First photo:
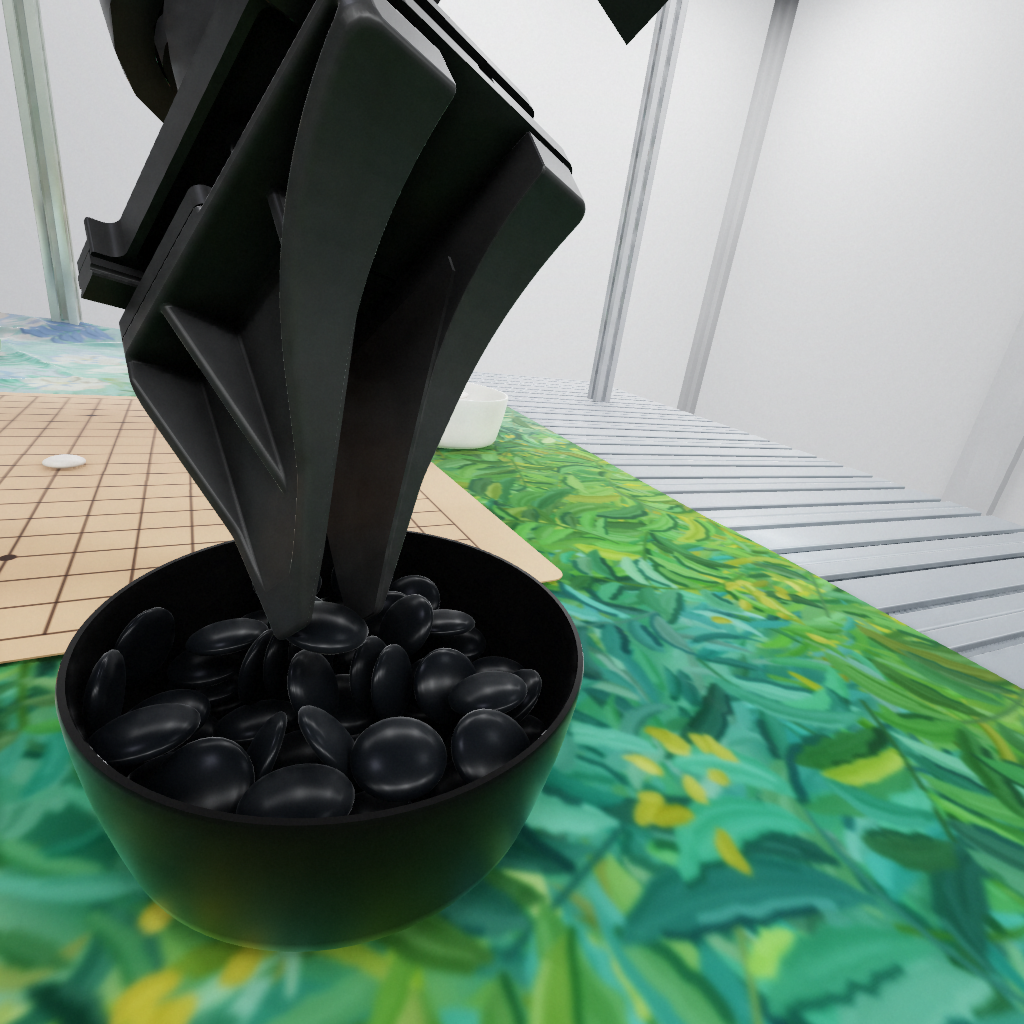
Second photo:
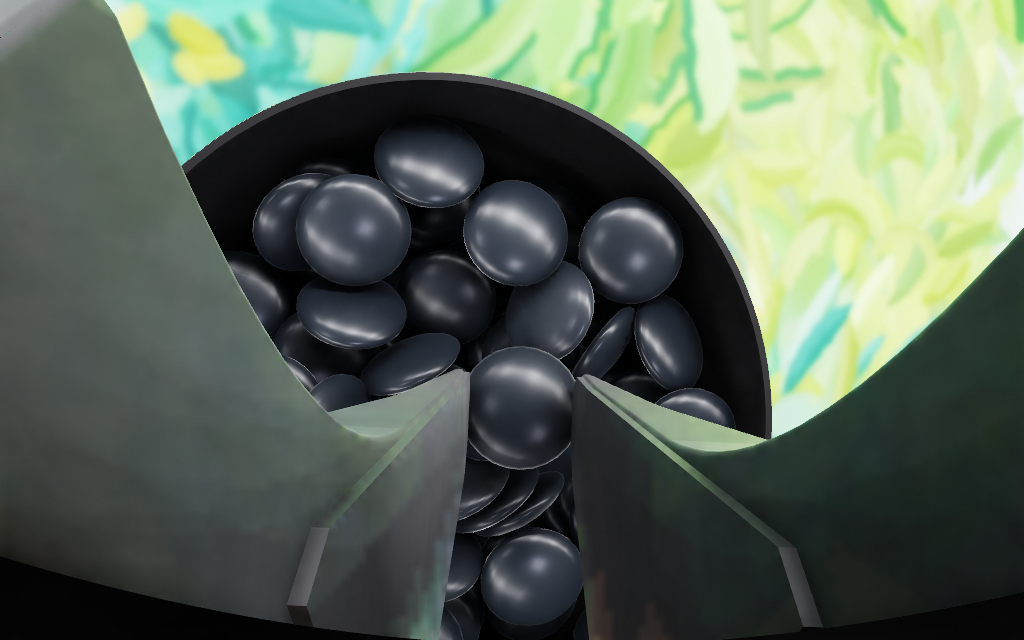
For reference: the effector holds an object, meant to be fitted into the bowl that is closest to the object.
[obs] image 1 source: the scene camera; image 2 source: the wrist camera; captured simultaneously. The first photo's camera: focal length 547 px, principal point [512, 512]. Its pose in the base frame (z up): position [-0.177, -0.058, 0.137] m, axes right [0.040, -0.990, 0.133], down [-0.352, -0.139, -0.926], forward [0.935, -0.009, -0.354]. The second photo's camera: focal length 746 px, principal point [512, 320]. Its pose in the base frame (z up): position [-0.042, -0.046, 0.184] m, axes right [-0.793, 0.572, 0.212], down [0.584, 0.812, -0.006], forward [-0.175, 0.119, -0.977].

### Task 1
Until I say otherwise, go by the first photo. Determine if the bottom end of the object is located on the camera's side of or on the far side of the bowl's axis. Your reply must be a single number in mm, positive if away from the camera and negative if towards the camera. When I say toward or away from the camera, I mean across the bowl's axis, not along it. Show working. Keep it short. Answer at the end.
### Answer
Leading end at [324, 631], bowl at [354, 618]
Gap along the axis ≈ 3.0 mm
Pushed straight in, it lands at [323, 641]
Its miss has a component of 21.6 px towards the camera
Scale that way ≈ 2.11 px/mm
Offset = 21.6 / 2.11 = 10.2 mm
=> -10.2
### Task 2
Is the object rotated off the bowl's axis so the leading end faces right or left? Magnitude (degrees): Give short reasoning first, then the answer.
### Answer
Leading end at [324, 631]
10 mm back along its center line: [332, 597]
If it were straight, that would be at [324, 597]
The difference has a component of 7.6 px right
At about 4.19 px/mm, that's 7.6 / 4.19 = 1.8 mm
Its tail end leans asin(1.8 / 10) = 10° that way, so its leading end points left
=> Left, 10 degrees
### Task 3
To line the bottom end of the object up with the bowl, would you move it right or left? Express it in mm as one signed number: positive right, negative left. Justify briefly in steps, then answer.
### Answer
Leading end at [324, 631], bowl at [354, 618]
Gap along the axis ≈ 3.0 mm
Pushed straight in, it lands at [323, 641]
Its miss has a component of 29.7 px left
Scale that way ≈ 3.89 px/mm
Offset = 29.7 / 3.89 = 7.6 mm
=> +7.6
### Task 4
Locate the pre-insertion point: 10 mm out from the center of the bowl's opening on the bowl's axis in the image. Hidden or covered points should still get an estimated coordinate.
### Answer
[355, 587]
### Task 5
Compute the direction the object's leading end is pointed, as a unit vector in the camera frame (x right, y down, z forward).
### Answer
[-0.30, 0.91, 0.29]
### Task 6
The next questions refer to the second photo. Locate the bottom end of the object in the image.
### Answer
[520, 407]
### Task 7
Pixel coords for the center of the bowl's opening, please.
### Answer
[451, 427]
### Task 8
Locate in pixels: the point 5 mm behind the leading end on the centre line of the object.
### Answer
[522, 407]
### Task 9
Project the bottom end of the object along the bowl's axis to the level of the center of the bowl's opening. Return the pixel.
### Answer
[516, 405]
